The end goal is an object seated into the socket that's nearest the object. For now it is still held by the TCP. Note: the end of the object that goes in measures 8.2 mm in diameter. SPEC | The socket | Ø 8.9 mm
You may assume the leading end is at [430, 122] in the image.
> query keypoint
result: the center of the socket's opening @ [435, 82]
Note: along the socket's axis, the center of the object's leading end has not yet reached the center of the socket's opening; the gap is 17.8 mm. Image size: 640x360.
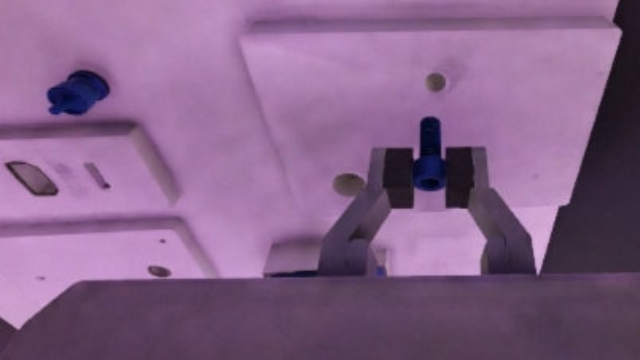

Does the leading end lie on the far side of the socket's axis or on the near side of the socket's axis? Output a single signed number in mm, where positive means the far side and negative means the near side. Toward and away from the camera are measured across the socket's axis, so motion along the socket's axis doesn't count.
7.4
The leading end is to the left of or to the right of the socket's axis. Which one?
Left
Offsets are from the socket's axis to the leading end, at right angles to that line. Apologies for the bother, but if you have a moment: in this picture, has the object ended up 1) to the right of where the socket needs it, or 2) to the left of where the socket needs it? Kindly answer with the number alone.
2
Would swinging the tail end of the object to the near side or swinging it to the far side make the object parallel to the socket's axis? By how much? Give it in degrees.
Near side, 15.1°
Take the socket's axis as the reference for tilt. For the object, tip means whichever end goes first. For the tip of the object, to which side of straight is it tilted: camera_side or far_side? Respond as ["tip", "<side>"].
["tip", "camera_side"]
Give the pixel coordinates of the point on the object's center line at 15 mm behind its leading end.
[429, 153]
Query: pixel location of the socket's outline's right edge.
[446, 81]
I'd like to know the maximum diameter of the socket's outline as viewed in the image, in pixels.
21 px
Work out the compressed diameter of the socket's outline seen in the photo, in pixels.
18 px
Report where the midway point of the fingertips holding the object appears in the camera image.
[429, 152]
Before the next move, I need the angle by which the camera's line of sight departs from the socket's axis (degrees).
29.9°
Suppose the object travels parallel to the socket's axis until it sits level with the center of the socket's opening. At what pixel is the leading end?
[428, 98]
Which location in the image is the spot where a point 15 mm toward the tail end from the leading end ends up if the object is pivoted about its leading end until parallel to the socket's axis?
[431, 146]
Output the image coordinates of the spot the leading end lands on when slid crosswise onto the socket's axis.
[438, 105]
